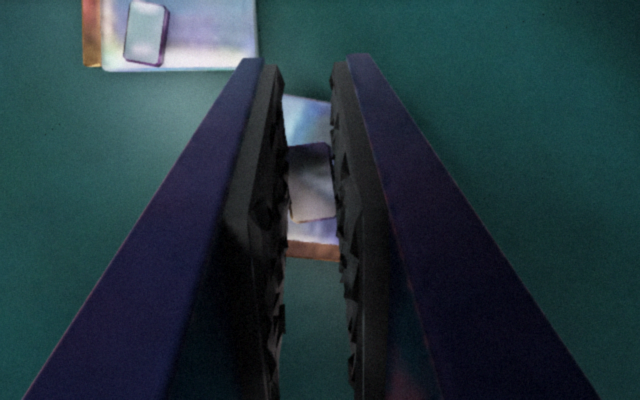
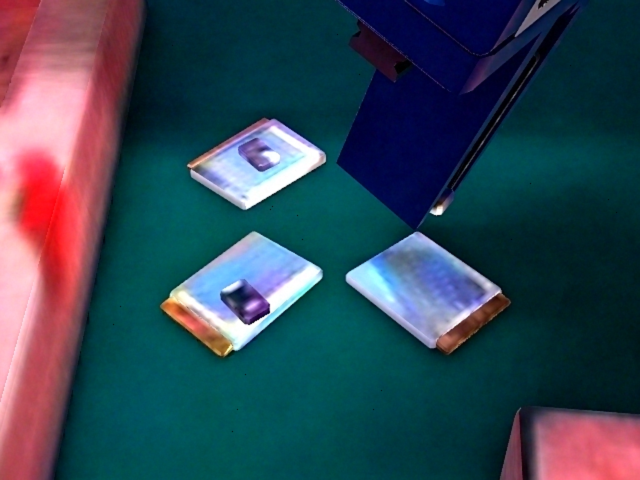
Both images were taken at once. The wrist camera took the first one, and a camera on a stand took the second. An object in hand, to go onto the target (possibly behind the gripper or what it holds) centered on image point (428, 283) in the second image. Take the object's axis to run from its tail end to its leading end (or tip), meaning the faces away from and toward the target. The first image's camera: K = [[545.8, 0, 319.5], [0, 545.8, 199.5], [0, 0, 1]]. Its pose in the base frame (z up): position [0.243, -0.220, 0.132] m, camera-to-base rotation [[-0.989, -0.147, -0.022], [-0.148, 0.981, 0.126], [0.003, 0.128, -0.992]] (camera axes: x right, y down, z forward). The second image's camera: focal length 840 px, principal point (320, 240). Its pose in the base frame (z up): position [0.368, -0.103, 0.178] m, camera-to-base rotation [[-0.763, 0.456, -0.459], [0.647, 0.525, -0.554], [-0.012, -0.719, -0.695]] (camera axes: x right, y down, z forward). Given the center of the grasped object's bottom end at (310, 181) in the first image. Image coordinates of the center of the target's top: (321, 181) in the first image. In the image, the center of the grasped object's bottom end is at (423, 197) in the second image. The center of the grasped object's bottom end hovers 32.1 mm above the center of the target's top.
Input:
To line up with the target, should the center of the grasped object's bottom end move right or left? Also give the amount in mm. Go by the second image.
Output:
3.7 mm right
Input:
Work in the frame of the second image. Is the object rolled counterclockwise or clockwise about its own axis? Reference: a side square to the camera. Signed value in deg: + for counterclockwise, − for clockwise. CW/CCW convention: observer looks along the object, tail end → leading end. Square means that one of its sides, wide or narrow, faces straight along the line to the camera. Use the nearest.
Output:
-24
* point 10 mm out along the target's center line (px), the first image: (321, 185)
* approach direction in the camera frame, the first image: [0.00, -0.13, 0.99]
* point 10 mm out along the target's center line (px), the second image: (431, 258)
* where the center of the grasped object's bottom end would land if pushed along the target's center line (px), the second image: (415, 282)
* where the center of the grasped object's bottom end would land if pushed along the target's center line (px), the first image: (312, 168)
